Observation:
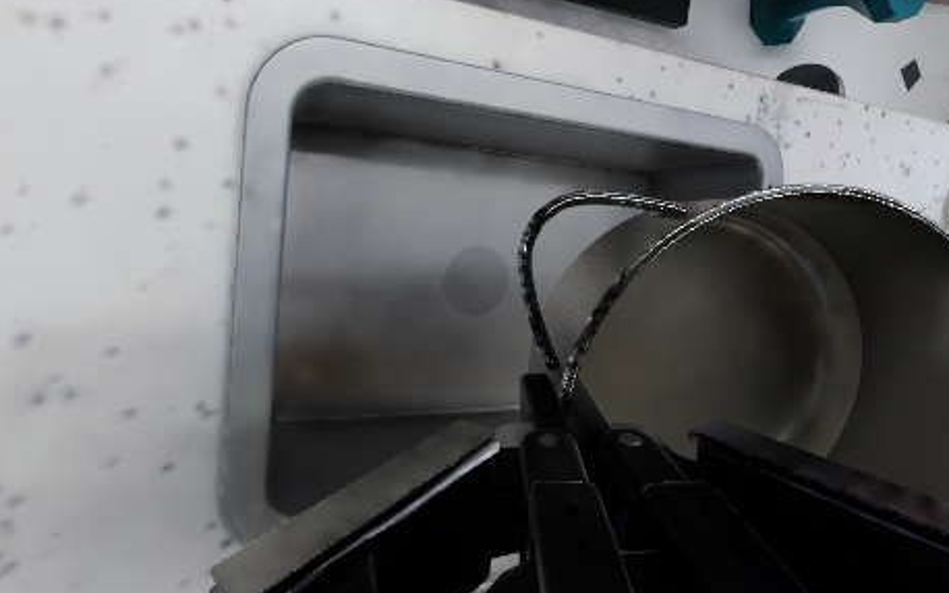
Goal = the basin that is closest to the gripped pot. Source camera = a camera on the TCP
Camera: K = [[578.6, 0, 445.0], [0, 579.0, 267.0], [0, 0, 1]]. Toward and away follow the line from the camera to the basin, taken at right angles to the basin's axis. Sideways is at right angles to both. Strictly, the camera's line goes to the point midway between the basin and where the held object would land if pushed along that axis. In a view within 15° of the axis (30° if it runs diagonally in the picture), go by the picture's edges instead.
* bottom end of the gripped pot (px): [679, 359]
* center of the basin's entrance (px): [551, 317]
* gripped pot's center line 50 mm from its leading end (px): [765, 411]
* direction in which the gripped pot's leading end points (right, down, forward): [-0.10, -0.14, 0.99]
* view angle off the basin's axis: 36°
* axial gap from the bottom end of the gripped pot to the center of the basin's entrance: 46 mm
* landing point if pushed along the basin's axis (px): [600, 328]
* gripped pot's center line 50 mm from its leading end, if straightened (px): [808, 411]

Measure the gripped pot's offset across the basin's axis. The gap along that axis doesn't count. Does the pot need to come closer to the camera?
Yes.

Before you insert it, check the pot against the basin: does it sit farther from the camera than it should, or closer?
Farther

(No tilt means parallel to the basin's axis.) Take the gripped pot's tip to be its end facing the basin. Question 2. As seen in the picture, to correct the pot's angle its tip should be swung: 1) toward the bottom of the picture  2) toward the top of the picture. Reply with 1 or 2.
1

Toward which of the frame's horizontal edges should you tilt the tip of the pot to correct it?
Toward the bottom edge

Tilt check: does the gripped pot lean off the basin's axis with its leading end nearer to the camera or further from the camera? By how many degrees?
further, 17°

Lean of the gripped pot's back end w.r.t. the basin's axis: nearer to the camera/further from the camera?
nearer
